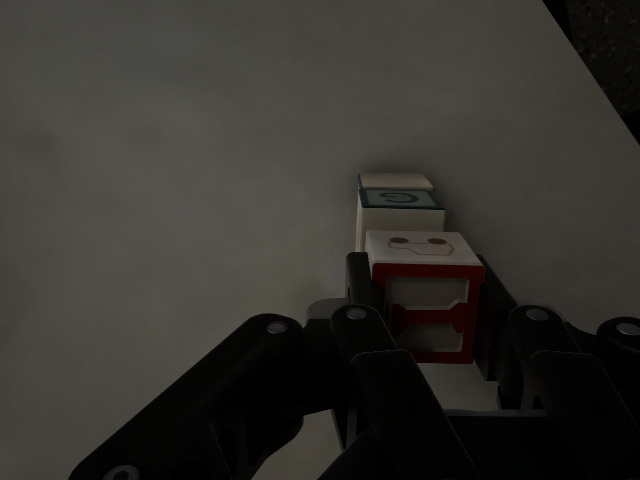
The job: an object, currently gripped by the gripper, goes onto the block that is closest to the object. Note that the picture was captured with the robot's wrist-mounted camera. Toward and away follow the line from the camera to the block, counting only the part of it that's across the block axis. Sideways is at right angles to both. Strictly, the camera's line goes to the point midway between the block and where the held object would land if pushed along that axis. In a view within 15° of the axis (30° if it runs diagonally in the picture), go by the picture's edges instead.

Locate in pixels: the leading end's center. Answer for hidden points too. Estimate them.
(409, 274)
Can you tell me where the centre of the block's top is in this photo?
(401, 247)
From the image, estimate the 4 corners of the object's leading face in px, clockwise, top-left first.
(365, 229), (460, 231), (451, 317), (361, 314)
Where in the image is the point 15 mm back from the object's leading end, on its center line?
(416, 293)
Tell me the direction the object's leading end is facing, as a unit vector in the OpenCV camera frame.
[0.02, -0.32, 0.95]
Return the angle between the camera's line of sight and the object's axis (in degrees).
23.4
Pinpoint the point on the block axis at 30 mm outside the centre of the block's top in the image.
(412, 278)
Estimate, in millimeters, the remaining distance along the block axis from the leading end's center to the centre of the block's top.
22 mm
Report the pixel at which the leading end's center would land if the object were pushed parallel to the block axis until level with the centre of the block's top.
(401, 252)
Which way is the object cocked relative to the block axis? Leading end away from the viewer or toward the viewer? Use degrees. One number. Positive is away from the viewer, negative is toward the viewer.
-0.6
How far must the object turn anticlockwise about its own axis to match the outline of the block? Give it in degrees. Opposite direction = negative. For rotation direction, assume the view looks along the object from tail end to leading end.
-0.2
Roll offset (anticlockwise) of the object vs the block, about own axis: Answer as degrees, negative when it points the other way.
0.2
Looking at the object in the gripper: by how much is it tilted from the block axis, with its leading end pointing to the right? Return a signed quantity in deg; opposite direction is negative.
0.0
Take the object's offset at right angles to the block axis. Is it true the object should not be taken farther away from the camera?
Yes
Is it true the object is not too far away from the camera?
No
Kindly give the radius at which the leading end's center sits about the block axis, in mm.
2
